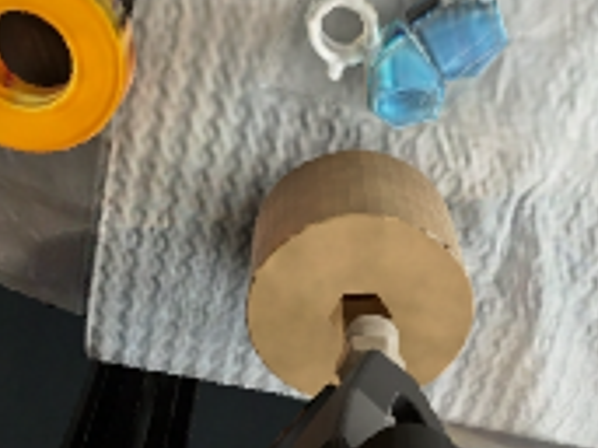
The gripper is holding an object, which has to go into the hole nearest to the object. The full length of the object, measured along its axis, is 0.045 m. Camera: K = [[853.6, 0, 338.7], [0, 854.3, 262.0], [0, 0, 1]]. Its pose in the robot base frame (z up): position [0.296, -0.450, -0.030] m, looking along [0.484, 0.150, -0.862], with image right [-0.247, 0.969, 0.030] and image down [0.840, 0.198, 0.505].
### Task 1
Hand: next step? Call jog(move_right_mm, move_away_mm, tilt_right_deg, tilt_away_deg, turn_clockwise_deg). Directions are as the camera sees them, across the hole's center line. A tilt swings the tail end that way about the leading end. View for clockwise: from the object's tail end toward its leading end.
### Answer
jog(-2.6, 5.4, 6, 3, 0)
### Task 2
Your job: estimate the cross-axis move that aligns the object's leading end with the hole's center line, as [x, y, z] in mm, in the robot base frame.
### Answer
[5.9, -0.6, 0.0]
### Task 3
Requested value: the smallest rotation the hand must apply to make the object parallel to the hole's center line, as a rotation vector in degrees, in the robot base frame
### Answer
[-6, 1, 0]
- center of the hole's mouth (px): (360, 317)
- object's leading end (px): (371, 336)
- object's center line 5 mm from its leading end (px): (371, 346)
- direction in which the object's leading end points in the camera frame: [0.07, -0.46, 0.88]
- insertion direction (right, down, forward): [-0.03, -0.51, 0.86]
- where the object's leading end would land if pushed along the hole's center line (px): (368, 299)
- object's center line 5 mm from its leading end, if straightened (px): (373, 347)
